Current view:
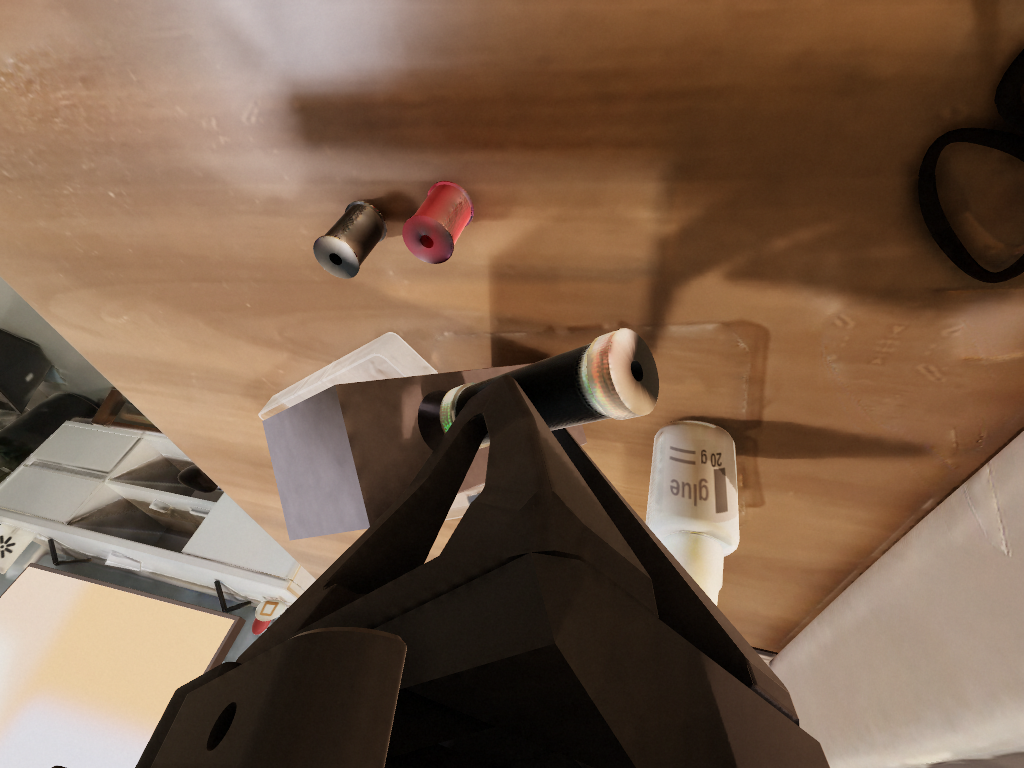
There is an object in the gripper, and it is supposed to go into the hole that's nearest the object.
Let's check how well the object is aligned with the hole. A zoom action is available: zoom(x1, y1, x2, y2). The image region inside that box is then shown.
zoom(370, 240, 730, 600)
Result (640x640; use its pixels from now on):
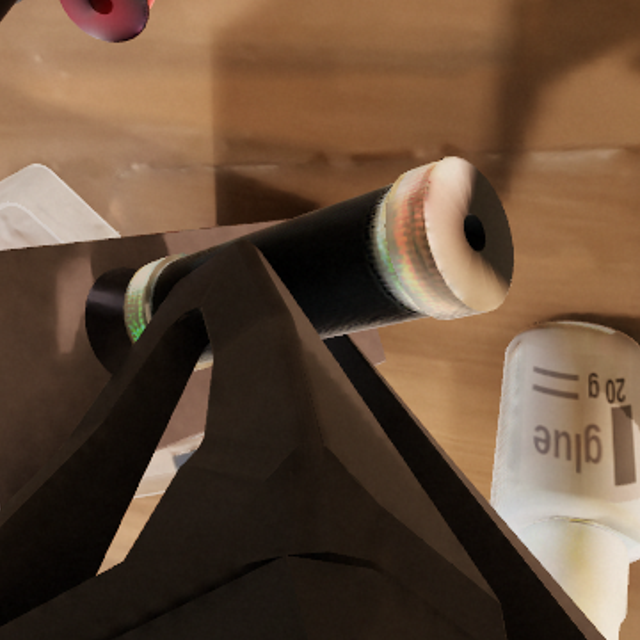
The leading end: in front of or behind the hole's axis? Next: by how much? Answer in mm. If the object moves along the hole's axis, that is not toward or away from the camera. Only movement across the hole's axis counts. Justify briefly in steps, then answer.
Leading end at [168, 317], hole at [133, 325]
Gap along the axis ≈ 5.6 mm
Pushed straight in, it lands at [146, 324]
Its miss has a component of 13.4 px away from the viewer
Scale that way ≈ 4.06 px/mm
Offset = 13.4 / 4.06 = 3.3 mm
=> 3.3 mm behind
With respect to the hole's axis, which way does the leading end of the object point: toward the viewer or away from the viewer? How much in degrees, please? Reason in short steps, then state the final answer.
Leading end at [168, 317]
50 mm back along its center line: [398, 253]
If it were straight, that would be at [412, 238]
The difference has a component of 16.3 px toward the viewer
At about 3.41 px/mm, that's 16.3 / 3.41 = 4.8 mm
Its rear end leans asin(4.8 / 50) = 6° that way, so its leading end points away from the viewer
=> 6 deg away
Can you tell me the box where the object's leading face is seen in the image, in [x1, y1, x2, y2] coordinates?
[121, 262, 211, 374]
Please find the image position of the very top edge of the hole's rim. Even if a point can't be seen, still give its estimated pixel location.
[114, 268]
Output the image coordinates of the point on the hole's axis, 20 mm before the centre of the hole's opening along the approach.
[214, 298]
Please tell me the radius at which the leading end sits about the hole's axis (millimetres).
3.3
